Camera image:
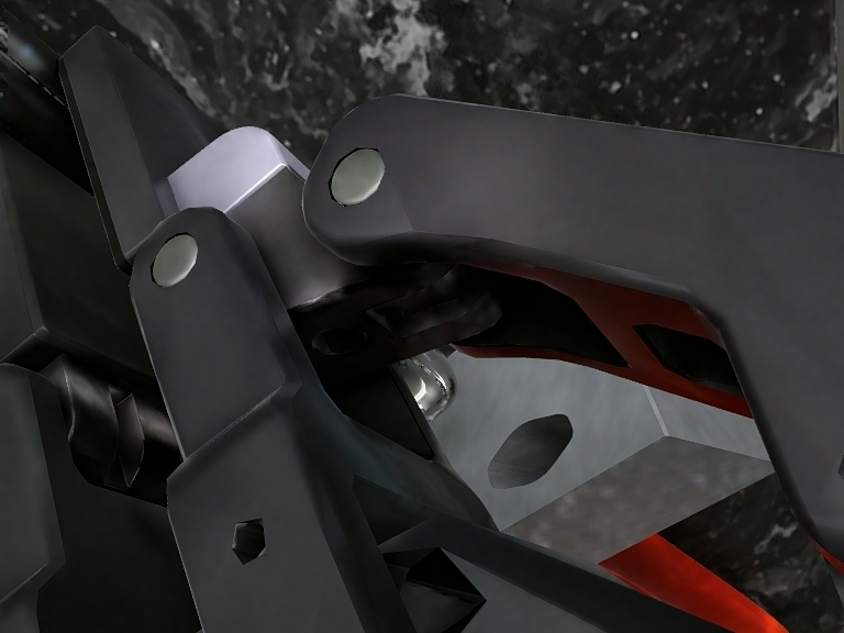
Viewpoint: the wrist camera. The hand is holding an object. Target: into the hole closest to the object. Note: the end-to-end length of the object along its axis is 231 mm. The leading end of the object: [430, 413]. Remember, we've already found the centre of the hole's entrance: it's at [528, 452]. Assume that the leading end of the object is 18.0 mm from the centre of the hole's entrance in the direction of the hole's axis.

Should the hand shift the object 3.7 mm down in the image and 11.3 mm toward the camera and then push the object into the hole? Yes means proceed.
No. Swing the object's back end 16° down in the image and 9° away from the camera, pivoting on its leading end. Then make that move, and slide it straight in.
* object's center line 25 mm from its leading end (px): [359, 357]
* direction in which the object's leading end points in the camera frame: [0.51, 0.47, 0.72]
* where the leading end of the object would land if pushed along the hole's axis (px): [490, 426]
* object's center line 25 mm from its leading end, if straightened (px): [332, 392]
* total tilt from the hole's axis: 19°
